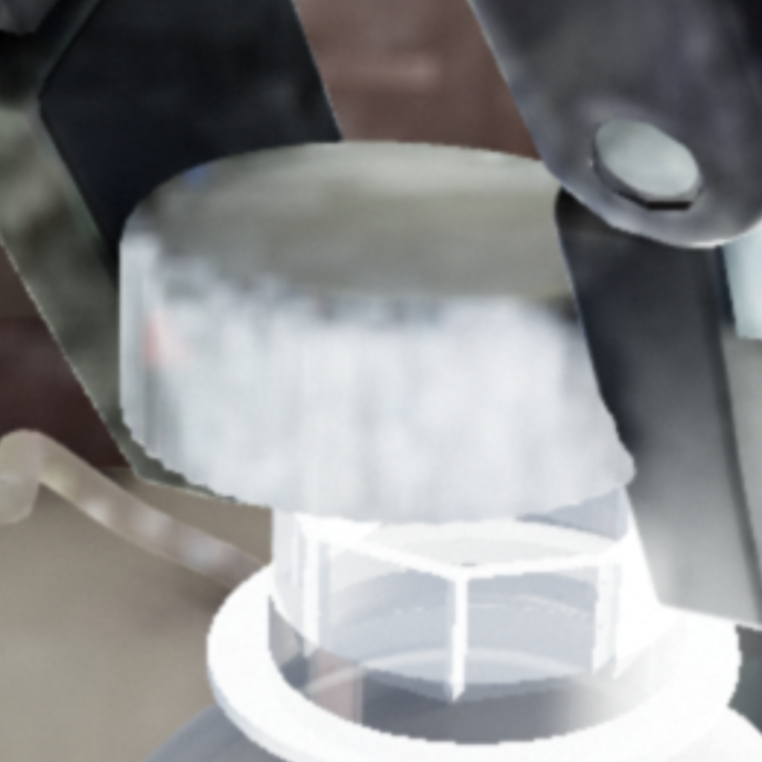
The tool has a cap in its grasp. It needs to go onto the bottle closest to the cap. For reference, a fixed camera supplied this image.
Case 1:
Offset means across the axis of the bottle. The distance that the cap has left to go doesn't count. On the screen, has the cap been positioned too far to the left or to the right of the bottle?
It has been positioned too far to the left.

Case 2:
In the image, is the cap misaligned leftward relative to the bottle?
Yes

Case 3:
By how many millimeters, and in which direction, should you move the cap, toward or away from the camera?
5.4 mm away from the camera

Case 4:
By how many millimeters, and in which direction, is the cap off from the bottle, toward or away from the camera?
5.4 mm toward the camera
